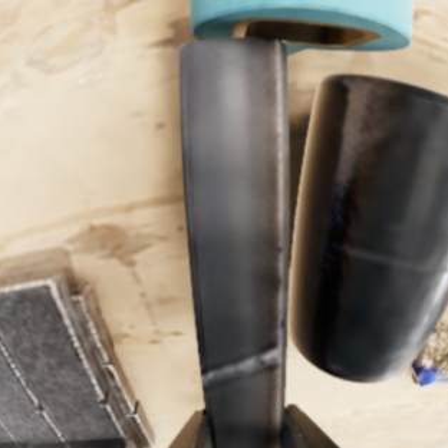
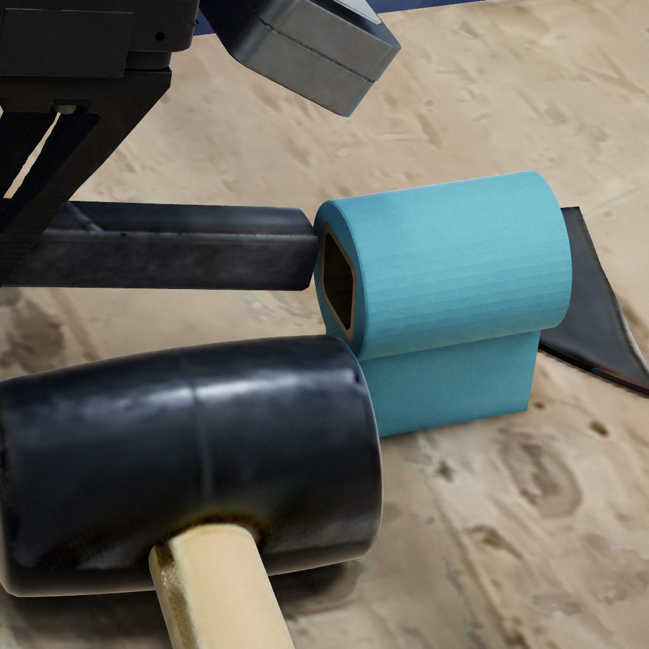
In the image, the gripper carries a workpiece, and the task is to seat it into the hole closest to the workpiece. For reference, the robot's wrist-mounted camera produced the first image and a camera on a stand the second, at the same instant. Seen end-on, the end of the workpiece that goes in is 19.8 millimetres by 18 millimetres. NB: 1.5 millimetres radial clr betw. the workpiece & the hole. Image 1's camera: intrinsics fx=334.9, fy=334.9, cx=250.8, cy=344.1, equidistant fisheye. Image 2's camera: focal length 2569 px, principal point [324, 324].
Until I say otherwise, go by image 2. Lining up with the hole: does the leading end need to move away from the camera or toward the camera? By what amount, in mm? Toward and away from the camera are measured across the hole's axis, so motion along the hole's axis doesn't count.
10 mm toward

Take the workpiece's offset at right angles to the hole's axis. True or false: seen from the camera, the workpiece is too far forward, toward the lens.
False

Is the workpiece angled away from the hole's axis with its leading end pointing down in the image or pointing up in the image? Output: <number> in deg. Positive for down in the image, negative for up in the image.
9

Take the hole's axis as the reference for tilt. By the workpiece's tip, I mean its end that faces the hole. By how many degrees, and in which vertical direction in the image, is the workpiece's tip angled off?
9° down

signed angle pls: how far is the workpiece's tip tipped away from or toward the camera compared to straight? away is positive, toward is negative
+7°

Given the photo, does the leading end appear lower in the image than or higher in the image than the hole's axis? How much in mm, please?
10 mm higher

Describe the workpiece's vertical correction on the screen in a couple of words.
Move it down

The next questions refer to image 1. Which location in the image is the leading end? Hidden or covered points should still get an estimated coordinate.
[232, 50]

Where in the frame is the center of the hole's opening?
[301, 33]

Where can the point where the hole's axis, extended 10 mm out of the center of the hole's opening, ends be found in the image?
[300, 76]

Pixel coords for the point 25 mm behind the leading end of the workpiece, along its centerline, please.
[236, 164]

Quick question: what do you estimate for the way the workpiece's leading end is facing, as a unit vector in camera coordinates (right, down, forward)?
[-0.02, -0.86, -0.50]

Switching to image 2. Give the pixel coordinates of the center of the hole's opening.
[337, 281]

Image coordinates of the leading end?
[304, 249]

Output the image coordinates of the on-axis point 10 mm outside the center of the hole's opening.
[303, 286]

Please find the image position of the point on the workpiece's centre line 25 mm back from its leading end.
[220, 247]

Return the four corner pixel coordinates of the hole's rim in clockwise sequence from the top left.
[326, 227], [354, 273], [349, 336], [322, 289]

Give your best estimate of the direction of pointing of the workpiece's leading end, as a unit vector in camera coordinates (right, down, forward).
[0.91, 0.00, 0.40]

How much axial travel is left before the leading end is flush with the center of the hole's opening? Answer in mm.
5 mm

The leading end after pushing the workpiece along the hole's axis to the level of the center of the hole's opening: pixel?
[321, 246]

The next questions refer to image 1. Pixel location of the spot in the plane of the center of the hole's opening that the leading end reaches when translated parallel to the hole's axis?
[232, 29]

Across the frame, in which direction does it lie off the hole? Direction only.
left
